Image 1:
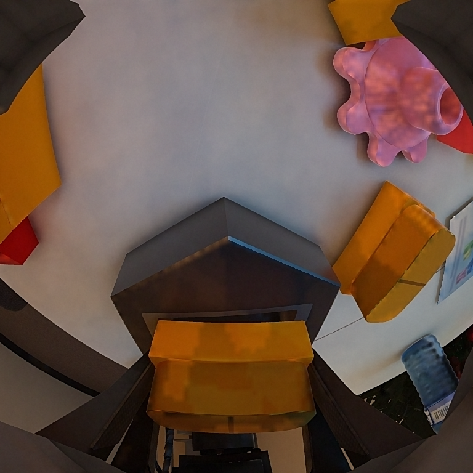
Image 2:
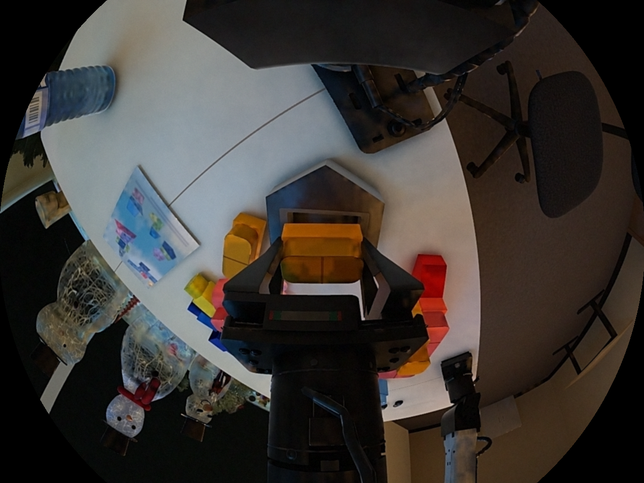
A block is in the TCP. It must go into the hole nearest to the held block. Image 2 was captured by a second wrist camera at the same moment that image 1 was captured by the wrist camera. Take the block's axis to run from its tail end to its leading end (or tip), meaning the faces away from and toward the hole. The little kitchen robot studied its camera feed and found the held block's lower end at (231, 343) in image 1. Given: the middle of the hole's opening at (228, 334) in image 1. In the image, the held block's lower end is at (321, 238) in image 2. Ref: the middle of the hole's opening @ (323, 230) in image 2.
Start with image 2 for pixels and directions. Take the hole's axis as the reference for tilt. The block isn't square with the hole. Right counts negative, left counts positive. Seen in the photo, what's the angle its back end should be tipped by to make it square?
6°

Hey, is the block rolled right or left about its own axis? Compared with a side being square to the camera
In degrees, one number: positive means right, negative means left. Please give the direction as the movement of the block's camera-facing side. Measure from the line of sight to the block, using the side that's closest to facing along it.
+1

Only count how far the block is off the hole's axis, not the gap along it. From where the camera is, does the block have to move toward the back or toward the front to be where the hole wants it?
front

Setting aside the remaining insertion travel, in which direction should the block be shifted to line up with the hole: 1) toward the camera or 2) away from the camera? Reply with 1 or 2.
1

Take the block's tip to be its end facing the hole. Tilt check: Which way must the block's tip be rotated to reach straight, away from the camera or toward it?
The tip must be rotated 5° away from the camera.

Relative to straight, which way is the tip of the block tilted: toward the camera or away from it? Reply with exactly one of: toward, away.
toward
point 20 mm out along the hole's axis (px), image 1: (232, 371)
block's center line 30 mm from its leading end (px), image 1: (231, 403)
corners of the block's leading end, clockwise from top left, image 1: (157, 319), (305, 319), (292, 357), (171, 356)
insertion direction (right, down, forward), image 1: [-0.10, -0.57, 0.81]
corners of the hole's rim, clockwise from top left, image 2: (287, 212), (361, 216), (357, 247), (288, 243)
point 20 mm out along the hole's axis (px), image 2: (321, 242)
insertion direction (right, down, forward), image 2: [0.08, -0.53, 0.84]
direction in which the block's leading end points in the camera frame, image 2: [-0.01, -0.61, 0.79]
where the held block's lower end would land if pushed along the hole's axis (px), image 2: (322, 234)
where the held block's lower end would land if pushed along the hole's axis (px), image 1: (230, 330)

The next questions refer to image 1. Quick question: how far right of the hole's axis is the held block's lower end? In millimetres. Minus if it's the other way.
+0.8
